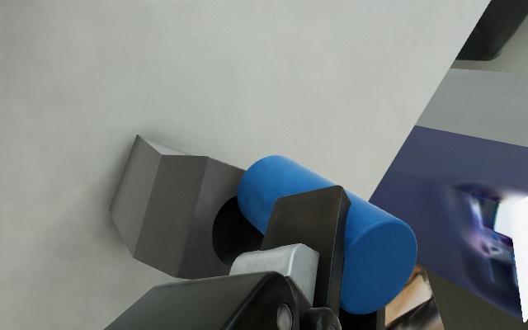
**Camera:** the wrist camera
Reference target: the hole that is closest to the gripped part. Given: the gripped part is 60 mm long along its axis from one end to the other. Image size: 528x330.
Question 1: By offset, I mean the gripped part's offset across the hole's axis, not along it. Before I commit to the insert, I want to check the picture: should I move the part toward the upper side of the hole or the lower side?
Move it toward the lower side in the picture.

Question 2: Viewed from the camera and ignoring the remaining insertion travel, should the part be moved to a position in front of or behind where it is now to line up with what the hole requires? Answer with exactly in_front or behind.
in_front

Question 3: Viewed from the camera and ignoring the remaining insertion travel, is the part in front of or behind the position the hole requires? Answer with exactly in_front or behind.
behind

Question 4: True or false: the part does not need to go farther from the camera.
True

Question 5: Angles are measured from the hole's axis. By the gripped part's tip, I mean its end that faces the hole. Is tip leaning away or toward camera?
away

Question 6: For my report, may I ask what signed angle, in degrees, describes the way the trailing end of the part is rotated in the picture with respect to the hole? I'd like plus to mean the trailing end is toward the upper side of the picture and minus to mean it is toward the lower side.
-18°

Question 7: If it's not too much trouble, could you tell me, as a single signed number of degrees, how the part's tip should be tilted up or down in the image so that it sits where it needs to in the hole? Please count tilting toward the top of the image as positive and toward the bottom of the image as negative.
-18°
